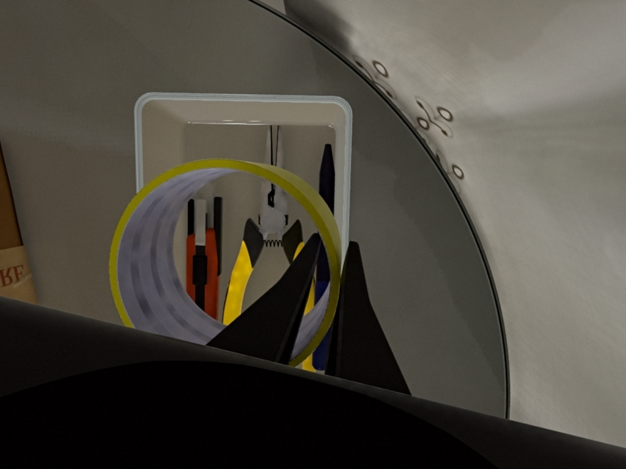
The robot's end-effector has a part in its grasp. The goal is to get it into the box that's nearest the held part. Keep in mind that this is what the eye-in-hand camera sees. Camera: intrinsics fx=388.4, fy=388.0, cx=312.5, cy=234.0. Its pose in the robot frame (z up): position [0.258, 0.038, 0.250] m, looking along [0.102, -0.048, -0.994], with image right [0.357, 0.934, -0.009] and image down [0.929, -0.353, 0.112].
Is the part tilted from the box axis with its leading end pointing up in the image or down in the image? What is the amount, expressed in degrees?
up, 2 deg
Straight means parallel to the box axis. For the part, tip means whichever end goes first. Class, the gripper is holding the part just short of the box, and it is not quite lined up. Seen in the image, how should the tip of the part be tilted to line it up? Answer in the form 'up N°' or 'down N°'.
down 2°
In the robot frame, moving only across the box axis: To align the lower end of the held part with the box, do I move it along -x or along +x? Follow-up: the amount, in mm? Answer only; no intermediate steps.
+x, 6.6 mm
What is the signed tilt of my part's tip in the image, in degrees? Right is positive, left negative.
5°
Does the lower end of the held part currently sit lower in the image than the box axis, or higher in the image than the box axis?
higher
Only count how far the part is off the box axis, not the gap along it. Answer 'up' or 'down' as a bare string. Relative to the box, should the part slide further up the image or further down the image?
down
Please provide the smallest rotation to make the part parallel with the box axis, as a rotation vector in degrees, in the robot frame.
[-5, -1, 0]
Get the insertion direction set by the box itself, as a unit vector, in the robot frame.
[0.00, 0.00, -1.00]
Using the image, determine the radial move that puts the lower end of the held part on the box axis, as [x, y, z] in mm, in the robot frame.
[6.6, -10.1, 0.0]
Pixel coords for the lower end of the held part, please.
(252, 253)
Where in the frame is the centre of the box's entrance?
(242, 269)
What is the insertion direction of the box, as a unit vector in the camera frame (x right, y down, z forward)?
[0.01, -0.11, 0.99]
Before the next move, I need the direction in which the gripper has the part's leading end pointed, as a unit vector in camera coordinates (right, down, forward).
[0.09, -0.15, 0.98]
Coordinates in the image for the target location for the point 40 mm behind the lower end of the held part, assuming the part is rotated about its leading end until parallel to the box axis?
(234, 270)
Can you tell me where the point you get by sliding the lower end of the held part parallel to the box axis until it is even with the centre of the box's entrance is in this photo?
(255, 249)
